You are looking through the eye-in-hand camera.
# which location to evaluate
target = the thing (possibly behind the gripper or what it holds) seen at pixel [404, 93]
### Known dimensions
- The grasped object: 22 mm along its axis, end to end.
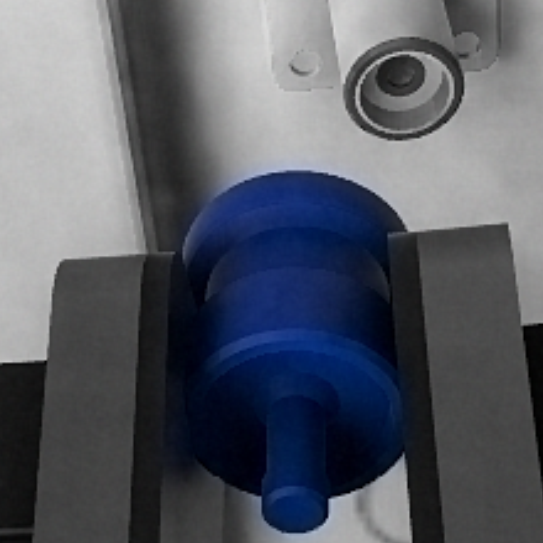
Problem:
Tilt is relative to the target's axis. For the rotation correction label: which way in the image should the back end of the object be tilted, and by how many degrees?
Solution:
Right, 5°
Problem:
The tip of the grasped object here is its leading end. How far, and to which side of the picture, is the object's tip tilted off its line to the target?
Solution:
5° to the right
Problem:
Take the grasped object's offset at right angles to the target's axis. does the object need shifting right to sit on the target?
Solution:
yes
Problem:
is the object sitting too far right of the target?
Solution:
no
